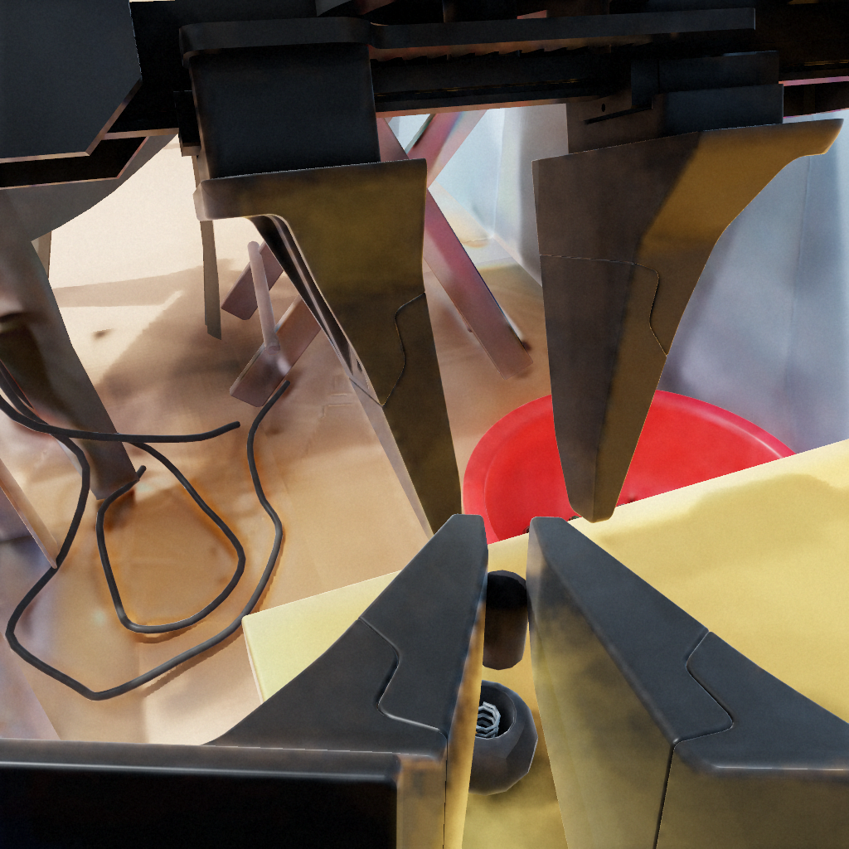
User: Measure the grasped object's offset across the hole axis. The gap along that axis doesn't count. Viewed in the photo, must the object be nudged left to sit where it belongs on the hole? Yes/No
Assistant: Yes
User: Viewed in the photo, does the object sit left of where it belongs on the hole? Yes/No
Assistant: No
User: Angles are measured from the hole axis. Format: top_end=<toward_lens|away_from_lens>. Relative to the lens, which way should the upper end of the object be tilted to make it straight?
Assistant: top_end=toward_lens
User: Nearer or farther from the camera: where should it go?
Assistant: farther
